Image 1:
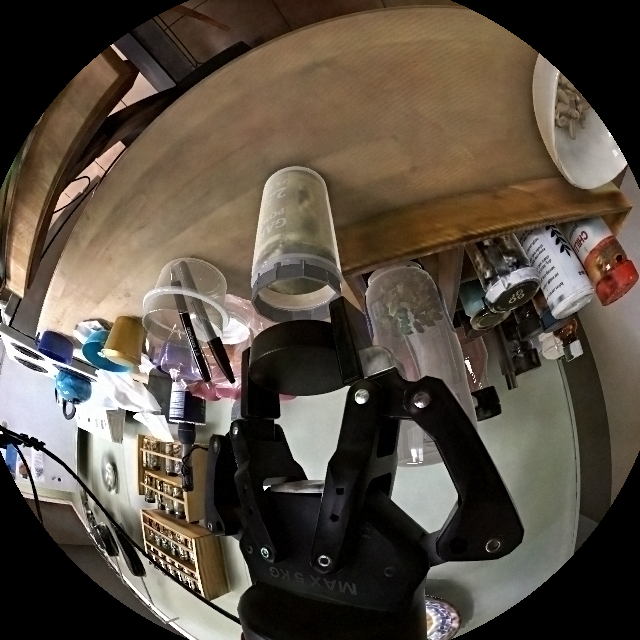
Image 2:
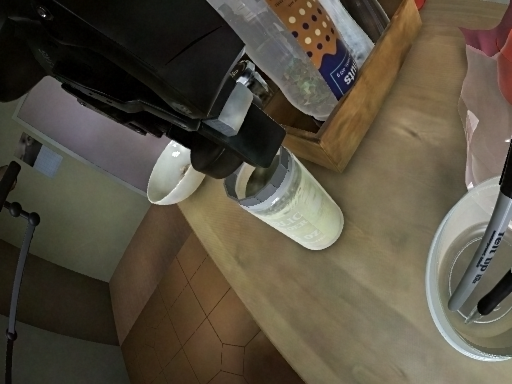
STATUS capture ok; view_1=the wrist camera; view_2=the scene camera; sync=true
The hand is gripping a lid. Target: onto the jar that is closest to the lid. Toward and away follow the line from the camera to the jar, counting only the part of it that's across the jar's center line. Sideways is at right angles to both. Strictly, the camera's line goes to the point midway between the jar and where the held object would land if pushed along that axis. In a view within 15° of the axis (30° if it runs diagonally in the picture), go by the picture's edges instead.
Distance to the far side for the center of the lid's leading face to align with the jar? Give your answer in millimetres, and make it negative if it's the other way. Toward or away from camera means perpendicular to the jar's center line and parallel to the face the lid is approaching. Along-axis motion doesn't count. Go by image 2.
0.3

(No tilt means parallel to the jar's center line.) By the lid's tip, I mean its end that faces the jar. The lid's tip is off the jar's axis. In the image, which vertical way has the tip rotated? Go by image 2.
Up

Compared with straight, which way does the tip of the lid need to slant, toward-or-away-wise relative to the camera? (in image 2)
Away from the camera

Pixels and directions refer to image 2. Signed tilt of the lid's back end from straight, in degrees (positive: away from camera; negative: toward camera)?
+3°
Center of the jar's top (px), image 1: (297, 304)
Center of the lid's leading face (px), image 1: (303, 352)
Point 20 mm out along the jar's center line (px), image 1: (298, 341)
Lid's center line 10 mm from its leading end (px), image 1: (304, 370)
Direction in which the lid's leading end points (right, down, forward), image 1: [-0.06, -0.78, 0.63]
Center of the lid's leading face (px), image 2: (232, 135)
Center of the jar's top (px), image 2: (250, 166)
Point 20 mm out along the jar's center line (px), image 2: (227, 149)
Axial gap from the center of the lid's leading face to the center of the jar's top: 23.0 mm
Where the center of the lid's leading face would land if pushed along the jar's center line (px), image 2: (258, 157)
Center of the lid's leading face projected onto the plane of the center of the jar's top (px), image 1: (301, 311)
